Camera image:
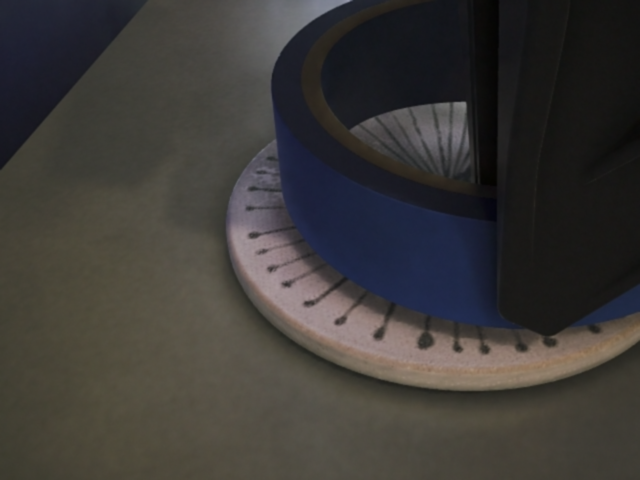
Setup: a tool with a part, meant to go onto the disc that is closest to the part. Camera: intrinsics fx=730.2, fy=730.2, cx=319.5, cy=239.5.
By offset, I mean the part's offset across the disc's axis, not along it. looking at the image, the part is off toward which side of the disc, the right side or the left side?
the right side
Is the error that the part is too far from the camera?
Yes
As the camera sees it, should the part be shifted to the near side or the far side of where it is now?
the near side
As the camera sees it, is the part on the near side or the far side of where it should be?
the far side
